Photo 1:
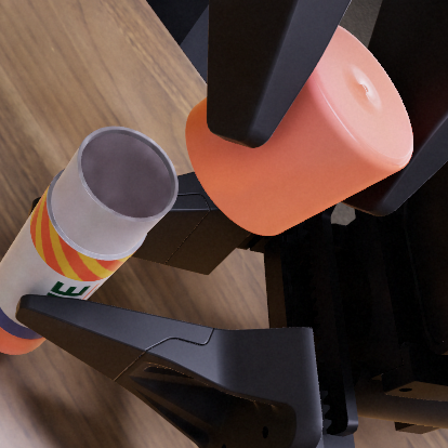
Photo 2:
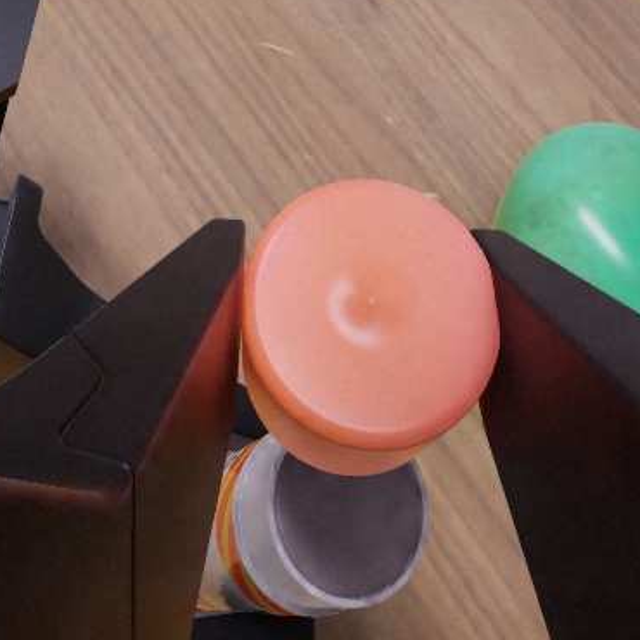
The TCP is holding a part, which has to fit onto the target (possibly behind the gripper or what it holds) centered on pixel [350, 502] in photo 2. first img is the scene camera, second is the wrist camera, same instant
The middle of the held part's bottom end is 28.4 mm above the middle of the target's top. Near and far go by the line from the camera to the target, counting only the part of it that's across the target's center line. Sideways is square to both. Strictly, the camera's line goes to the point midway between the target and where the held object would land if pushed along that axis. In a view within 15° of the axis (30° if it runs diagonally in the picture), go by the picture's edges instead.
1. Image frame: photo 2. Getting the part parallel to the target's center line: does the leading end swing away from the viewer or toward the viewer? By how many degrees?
toward, 13 deg

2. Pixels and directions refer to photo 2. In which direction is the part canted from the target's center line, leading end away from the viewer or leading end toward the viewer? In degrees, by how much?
away, 13 deg

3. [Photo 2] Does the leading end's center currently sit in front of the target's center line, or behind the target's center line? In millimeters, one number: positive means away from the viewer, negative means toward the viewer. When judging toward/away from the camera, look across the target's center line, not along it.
-3.0

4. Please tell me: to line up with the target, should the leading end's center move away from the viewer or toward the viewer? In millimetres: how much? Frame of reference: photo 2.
away, 3.0 mm

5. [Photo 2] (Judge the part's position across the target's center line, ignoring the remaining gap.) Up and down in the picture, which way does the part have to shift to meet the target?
Down

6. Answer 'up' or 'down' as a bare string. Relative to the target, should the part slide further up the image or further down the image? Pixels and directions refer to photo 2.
down
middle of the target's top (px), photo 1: (129, 171)
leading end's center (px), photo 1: (241, 166)
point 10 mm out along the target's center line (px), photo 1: (149, 146)
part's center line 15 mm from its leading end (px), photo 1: (310, 122)
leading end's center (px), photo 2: (350, 351)
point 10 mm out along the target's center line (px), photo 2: (374, 496)
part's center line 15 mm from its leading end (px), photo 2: (362, 323)
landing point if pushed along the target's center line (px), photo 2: (289, 392)
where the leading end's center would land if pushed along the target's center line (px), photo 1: (168, 235)

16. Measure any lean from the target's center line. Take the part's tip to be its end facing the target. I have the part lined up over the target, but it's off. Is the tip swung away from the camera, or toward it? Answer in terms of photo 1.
Toward the camera.
